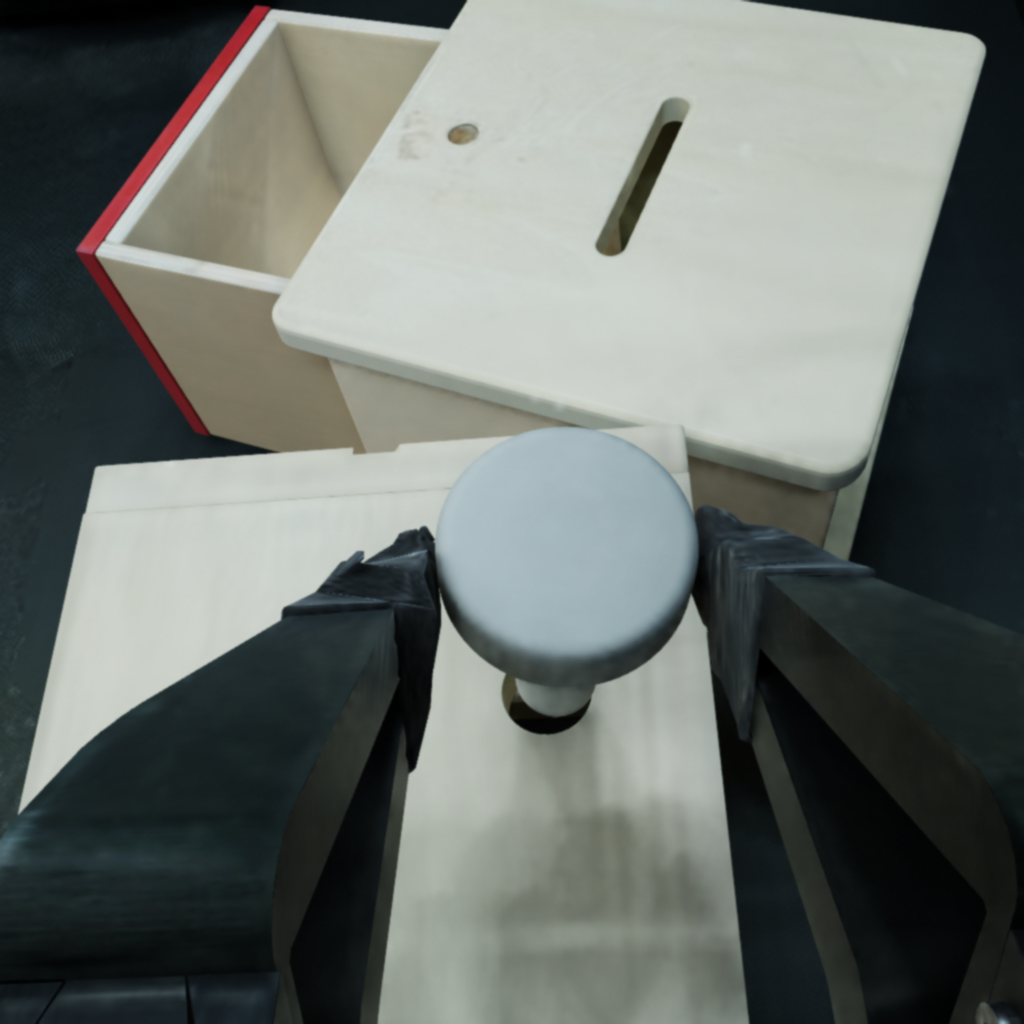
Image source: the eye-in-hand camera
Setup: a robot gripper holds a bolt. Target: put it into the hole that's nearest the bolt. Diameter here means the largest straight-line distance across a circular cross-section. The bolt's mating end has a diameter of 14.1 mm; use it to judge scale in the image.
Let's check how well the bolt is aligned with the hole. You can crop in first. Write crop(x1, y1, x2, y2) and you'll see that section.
crop(390, 520, 700, 830)
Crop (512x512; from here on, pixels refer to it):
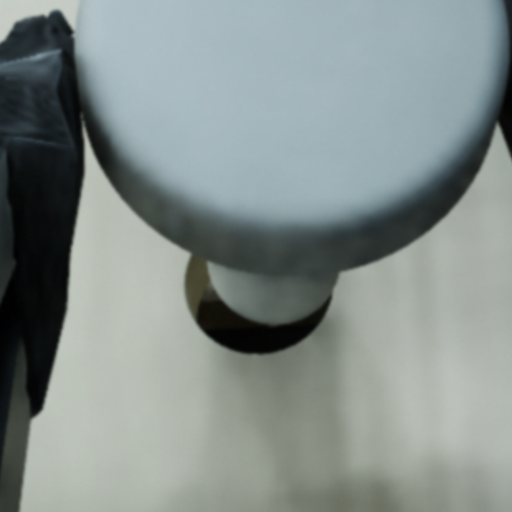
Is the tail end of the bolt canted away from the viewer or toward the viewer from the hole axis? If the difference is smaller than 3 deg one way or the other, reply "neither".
Toward
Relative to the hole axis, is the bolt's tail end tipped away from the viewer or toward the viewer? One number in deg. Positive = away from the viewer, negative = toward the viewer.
-4
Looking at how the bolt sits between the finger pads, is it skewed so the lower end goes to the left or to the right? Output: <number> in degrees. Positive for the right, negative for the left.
0
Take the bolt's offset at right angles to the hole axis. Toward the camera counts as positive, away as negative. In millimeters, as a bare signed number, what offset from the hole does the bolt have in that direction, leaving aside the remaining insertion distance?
2.5
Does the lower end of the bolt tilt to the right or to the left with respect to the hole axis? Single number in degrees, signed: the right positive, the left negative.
-5
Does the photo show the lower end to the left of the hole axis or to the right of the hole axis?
Right
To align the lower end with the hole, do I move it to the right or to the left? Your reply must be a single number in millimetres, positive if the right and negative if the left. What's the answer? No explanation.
-2.0
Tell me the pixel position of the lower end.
(273, 261)
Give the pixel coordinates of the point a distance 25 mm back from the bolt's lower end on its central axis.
(280, 172)
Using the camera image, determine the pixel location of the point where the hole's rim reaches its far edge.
(244, 213)
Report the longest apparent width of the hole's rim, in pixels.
150
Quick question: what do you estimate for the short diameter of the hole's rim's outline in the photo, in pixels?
140
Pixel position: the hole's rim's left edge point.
(185, 298)
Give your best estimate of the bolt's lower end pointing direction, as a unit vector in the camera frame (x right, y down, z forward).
[0.01, 0.46, 0.89]
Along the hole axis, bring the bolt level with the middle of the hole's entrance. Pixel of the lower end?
(281, 299)
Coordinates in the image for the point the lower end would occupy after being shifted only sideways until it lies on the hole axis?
(249, 243)
